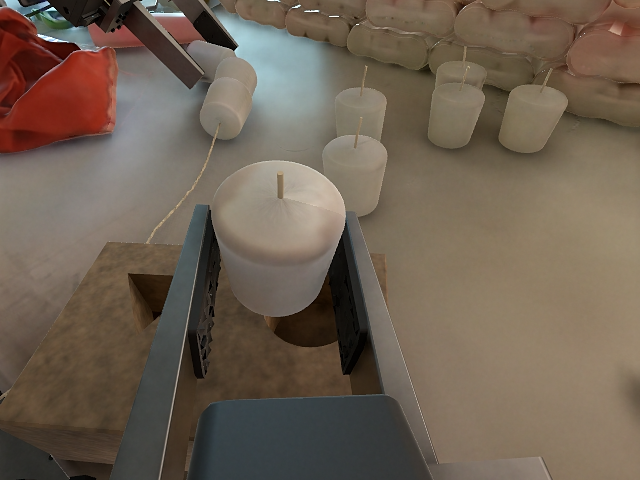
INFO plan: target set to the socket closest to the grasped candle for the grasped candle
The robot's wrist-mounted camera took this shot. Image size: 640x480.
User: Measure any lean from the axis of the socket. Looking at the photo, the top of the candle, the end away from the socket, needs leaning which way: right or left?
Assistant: left
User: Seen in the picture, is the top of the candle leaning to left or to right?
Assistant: right
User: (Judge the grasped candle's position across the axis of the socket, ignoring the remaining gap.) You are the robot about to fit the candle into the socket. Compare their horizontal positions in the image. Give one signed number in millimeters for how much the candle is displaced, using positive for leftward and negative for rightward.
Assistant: +11.8 mm
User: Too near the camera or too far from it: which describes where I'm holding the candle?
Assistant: Too far from it.
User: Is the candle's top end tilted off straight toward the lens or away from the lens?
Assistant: Toward the lens, 8 degrees.
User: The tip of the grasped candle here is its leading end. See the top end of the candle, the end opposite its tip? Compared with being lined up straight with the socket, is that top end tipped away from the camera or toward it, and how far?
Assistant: Toward the camera, 8 degrees.
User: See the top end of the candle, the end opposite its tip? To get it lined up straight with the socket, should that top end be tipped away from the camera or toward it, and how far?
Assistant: Away from the camera, 8 degrees.
